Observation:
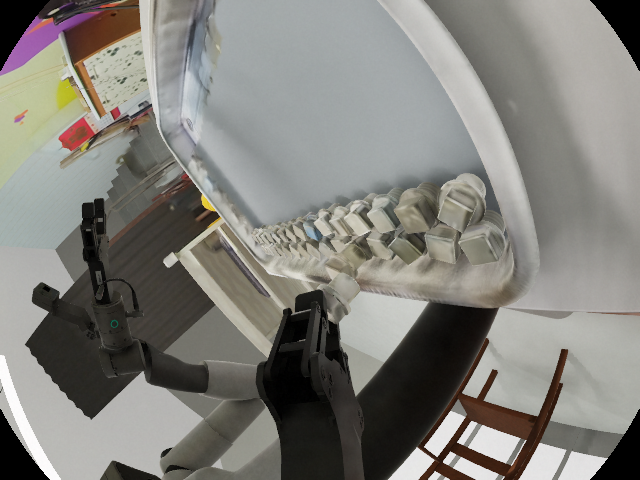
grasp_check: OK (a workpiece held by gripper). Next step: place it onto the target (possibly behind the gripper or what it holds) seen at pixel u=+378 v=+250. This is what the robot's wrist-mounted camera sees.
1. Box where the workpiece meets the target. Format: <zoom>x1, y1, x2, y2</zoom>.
<zoom>310, 220, 420, 330</zoom>
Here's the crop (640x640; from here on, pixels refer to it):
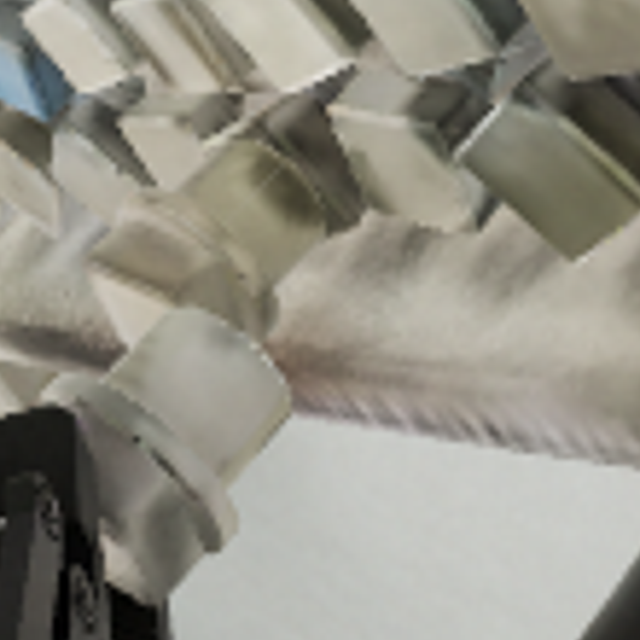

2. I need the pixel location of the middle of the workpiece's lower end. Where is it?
(230, 360)

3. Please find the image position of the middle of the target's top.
(397, 176)

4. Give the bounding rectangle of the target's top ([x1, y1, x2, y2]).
[320, 109, 473, 244]

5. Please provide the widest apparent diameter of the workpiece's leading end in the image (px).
164

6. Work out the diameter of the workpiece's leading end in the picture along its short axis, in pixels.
61

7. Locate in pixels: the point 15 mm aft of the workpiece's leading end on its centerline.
(150, 451)

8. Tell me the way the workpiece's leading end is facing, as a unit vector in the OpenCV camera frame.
[0.66, -0.63, 0.41]

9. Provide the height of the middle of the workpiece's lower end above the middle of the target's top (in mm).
31.9

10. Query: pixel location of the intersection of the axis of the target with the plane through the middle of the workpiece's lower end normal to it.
(238, 350)

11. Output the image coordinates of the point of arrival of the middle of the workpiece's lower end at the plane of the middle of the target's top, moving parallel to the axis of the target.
(387, 189)

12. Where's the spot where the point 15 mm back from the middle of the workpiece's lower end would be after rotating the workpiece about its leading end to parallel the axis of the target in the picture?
(147, 448)

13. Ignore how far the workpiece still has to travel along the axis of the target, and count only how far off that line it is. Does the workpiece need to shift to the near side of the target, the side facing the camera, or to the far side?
near

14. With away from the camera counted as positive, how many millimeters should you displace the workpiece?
-3.9 mm
